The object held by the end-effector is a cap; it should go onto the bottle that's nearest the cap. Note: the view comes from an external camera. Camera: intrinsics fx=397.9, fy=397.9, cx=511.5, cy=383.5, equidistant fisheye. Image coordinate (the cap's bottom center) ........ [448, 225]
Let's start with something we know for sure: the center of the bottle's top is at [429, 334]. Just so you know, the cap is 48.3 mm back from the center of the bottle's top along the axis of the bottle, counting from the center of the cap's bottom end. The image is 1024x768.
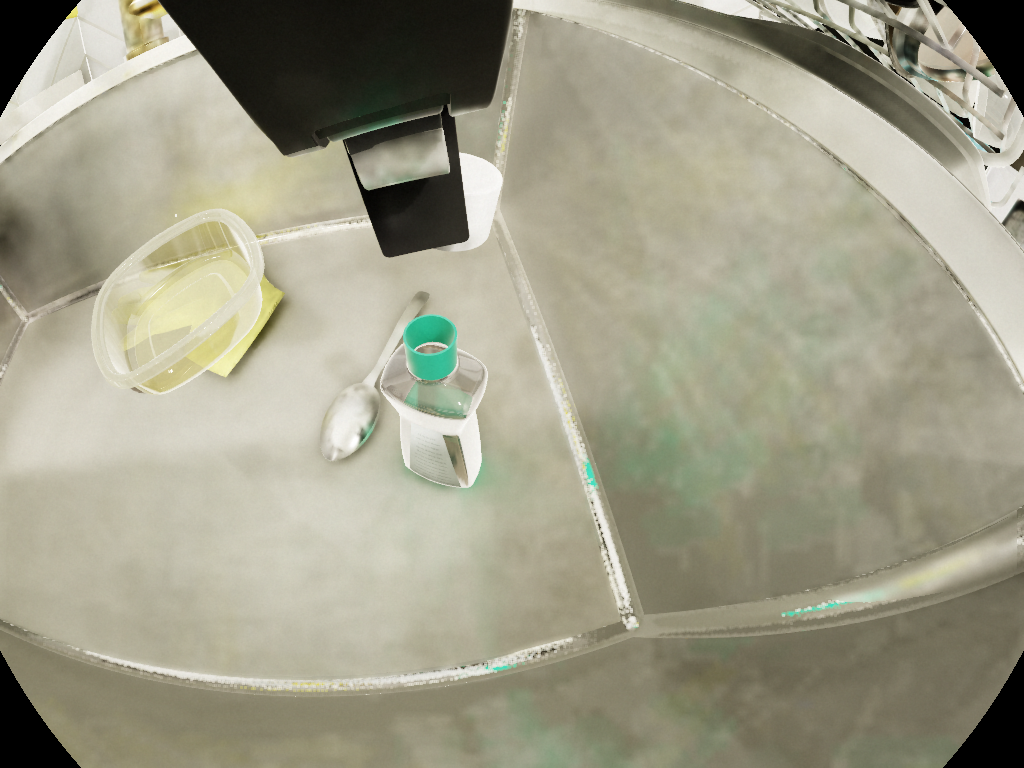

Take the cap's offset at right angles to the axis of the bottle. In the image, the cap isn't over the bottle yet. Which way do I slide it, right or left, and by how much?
Left, 7.0 mm
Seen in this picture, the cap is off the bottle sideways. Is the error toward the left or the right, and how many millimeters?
Toward the right, 7.0 mm
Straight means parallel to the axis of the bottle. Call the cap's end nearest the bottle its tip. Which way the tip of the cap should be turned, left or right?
It should be turned to the right.
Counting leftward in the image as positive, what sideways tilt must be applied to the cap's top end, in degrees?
7°
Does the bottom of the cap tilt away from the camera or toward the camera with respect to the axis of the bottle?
Away
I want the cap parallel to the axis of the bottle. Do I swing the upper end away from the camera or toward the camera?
Away
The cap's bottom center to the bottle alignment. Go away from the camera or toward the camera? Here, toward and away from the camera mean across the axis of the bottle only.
Away
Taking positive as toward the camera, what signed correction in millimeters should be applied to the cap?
-2.0 mm
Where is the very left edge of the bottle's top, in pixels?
[402, 335]
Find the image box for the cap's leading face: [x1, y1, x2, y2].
[406, 203, 489, 252]
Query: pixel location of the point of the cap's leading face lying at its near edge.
[449, 252]
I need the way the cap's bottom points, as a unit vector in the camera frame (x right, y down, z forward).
[-0.24, 0.53, 0.82]
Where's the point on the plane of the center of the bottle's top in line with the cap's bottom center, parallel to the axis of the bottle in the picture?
[449, 337]
